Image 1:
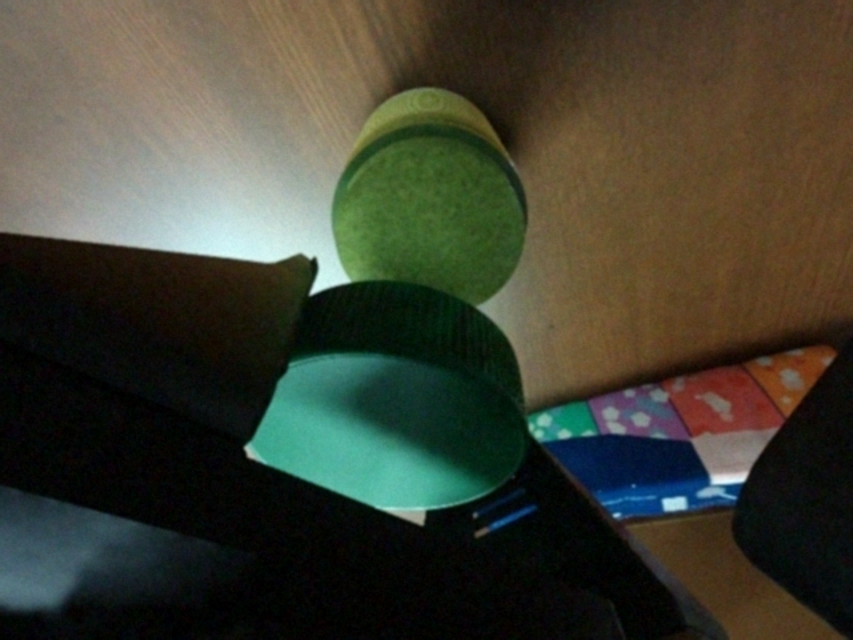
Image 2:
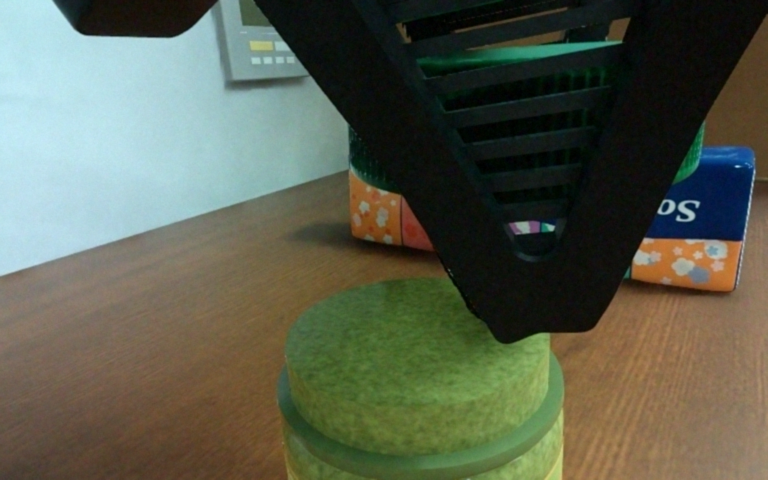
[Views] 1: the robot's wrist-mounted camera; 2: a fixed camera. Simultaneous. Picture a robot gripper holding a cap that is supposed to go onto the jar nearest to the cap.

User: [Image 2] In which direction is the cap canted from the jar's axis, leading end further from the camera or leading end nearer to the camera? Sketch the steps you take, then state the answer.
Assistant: Leading end at (510, 155)
20 mm back along its center line: (513, 52)
If it were straight, that would be at (511, 52)
The difference has a component of 0.7 px nearer to the camera
At about 0.58 px/mm, that's 0.7 / 0.58 = 1.2 mm
Its rear end leans asin(1.2 / 20) = 3° that way, so its leading end points further from the camera
Final answer: further
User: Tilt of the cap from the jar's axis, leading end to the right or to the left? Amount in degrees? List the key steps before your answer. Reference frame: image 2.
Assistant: Leading end at (510, 155)
20 mm back along its center line: (513, 52)
If it were straight, that would be at (511, 52)
The difference has a component of 1.3 px to the right
At about 5.36 px/mm, that's 1.3 / 5.36 = 0.2 mm
Its rear end leans asin(0.2 / 20) = 1° that way, so its leading end points to the left
Final answer: 1° left
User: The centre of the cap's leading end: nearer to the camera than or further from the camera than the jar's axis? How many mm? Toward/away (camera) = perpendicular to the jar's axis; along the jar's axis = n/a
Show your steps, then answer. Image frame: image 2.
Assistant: Image 2: leading end at (510, 155), jar at (414, 325)
Image 1: leading end at (394, 381), jar at (430, 248)
Let g be the gap along the axis, d the offset away from image 2's camera, and s the offset to the right in image 2
s ≈ 21.5 mm
In image 2 it looks 33.4 mm out along the axis: 0.88 g + 0.47 d - 0.05 s = 33.4
In image 1 it looks -10.4 mm across the axis (right is positive): 0.77 d - 0.63 s = -10.4
Solving: g = 37.0 mm, d = 4.1 mm
Final answer: 4.1 mm further
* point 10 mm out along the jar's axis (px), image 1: (430, 265)
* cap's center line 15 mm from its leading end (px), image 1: (386, 431)
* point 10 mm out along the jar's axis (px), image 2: (411, 285)
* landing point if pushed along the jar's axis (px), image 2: (509, 316)
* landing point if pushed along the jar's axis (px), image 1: (401, 298)
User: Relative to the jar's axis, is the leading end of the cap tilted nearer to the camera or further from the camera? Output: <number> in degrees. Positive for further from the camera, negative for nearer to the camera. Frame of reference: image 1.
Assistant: 1
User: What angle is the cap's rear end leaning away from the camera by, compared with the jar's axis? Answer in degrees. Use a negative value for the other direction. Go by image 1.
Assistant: -1
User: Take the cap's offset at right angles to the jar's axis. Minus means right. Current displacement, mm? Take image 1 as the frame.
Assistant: 8.8 mm
